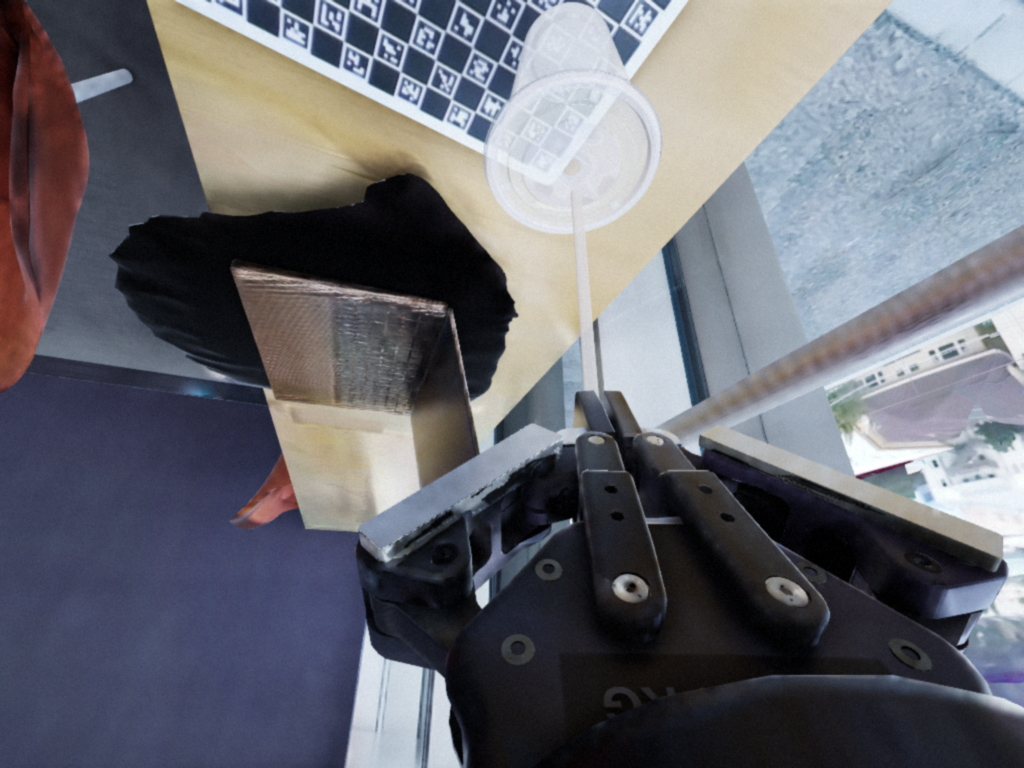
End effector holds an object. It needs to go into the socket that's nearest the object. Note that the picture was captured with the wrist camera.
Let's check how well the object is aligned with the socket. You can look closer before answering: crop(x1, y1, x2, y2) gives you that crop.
crop(510, 120, 620, 230)
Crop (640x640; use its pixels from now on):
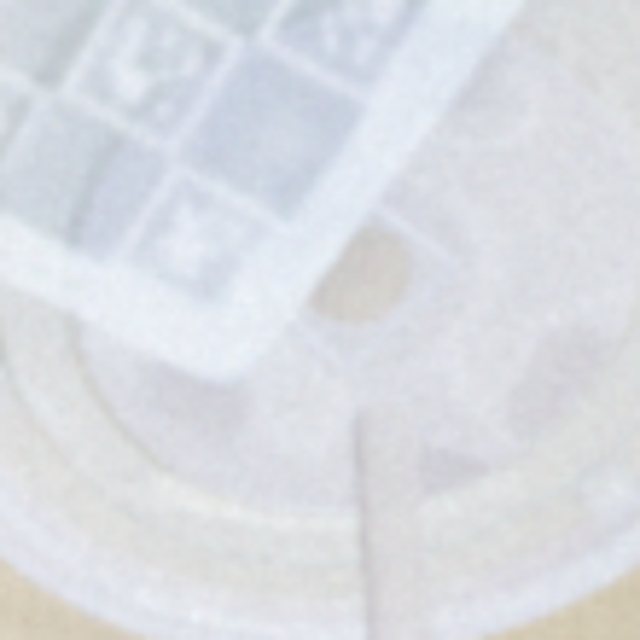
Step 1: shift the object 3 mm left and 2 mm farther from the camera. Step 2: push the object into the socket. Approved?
Yes. It's already straight, so go ahead.
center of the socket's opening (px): (343, 290)
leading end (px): (384, 422)
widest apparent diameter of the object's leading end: 65 px
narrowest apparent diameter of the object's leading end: 53 px
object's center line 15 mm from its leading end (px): (392, 532)
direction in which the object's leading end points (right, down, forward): [0.02, -0.88, 0.47]
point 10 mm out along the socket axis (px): (348, 358)
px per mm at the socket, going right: 10.2
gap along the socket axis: 23 mm
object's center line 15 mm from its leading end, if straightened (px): (394, 534)
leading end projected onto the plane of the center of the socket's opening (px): (370, 266)
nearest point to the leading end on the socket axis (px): (355, 446)
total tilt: 0.8 degrees
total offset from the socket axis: 4 mm
